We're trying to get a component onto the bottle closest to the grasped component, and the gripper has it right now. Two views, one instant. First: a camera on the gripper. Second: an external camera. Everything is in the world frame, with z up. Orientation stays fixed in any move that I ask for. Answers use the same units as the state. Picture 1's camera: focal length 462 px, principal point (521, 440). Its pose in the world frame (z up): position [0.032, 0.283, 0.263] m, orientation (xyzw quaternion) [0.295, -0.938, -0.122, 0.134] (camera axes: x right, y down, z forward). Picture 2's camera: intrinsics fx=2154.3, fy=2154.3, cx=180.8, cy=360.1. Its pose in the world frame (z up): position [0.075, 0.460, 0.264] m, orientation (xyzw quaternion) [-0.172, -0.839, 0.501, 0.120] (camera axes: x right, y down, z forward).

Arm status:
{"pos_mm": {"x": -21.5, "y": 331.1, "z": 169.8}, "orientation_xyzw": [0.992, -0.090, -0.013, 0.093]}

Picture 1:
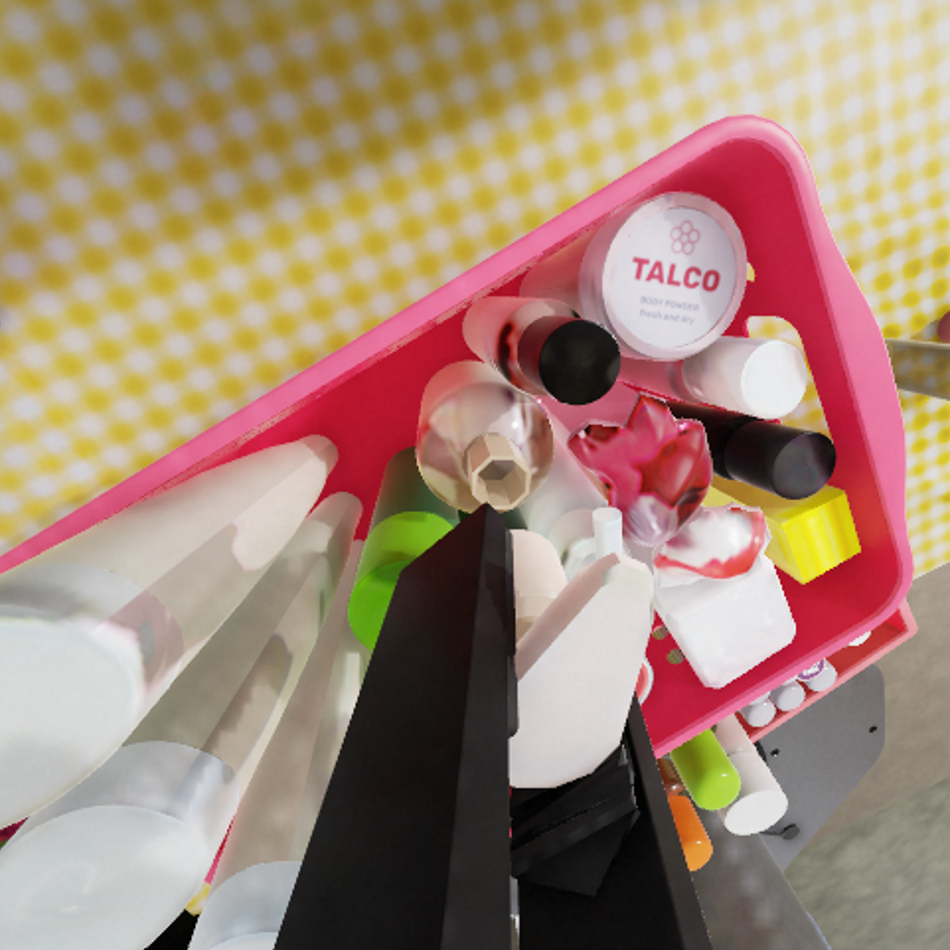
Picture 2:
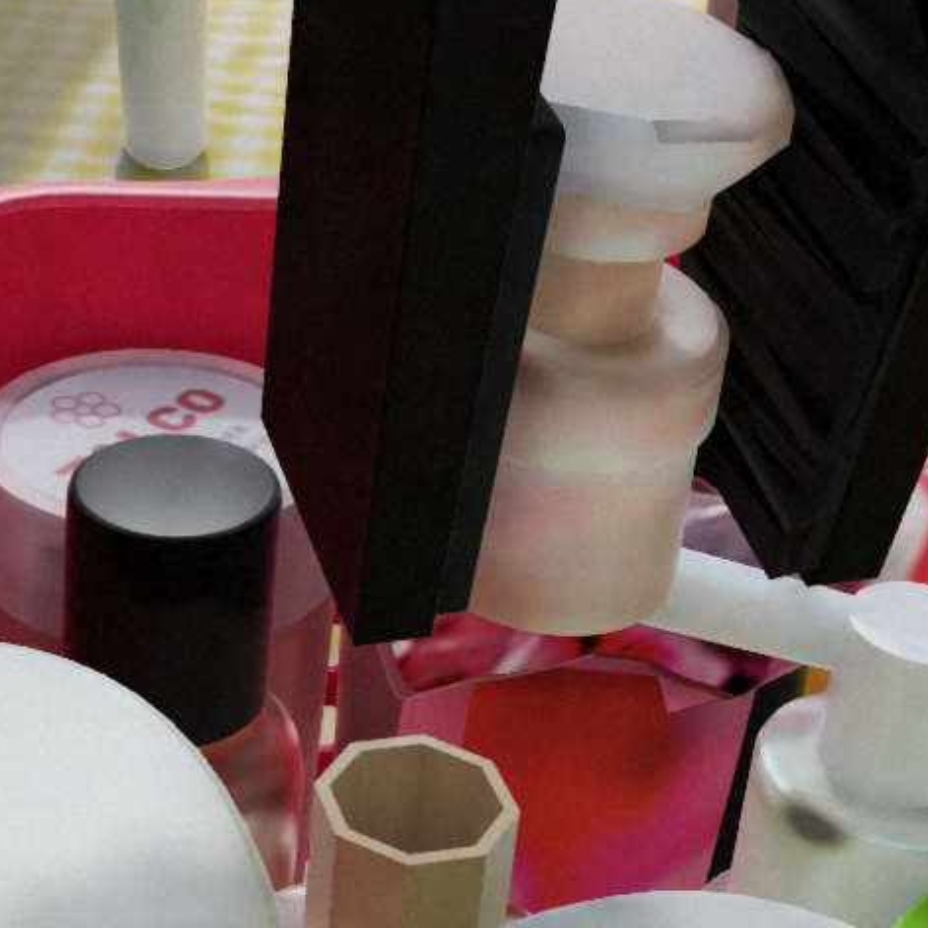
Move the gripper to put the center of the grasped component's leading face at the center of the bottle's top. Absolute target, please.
{"x": -16.9, "y": 322.2, "z": 136.7}
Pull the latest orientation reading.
[0.992, -0.090, -0.013, 0.093]
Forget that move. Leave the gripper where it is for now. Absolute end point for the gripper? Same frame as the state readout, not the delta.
{"x": -21.5, "y": 331.1, "z": 169.8}
